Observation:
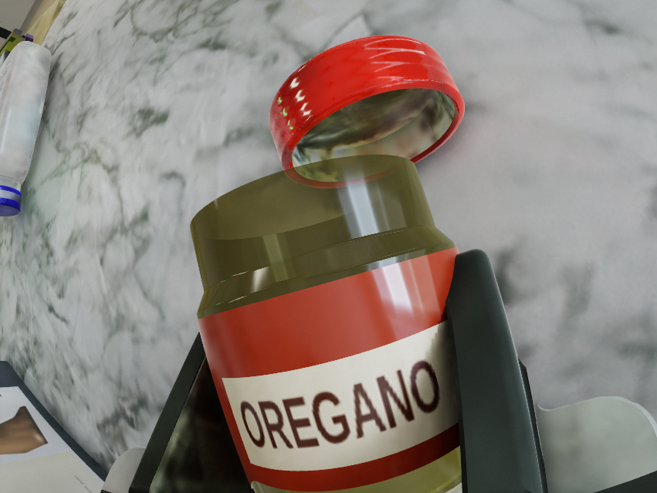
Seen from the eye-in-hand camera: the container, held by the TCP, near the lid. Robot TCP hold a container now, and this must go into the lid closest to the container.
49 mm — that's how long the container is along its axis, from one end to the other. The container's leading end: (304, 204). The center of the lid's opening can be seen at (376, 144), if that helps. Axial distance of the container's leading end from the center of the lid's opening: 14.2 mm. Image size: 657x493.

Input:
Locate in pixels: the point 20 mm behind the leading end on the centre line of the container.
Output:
(336, 316)

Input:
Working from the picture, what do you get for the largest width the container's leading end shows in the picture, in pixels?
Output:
233

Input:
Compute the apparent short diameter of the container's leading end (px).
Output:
62

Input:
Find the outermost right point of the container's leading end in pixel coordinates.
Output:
(415, 170)

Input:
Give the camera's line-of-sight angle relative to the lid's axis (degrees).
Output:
64

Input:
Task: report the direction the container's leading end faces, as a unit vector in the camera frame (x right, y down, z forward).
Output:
[-0.27, -0.95, 0.16]

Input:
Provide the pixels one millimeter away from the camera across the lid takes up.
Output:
2.0

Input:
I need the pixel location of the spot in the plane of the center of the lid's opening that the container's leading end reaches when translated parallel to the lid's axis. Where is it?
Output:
(284, 136)

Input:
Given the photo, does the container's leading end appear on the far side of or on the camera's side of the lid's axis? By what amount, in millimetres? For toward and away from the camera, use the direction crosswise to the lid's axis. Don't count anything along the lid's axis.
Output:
16 mm to the camera's side

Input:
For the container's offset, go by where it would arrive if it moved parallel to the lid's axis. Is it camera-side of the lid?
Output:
Yes.

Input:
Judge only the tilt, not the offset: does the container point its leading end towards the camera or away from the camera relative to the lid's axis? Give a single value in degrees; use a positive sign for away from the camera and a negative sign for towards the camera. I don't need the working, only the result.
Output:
-6

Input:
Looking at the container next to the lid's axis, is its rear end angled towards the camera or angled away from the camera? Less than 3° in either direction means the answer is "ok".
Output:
Away

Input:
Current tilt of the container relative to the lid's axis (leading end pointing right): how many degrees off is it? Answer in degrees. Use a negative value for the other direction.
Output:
2

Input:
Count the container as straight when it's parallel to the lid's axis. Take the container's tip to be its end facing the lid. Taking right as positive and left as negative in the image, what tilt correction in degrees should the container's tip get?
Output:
-2°

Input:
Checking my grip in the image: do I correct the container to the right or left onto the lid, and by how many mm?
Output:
Right, 17 mm
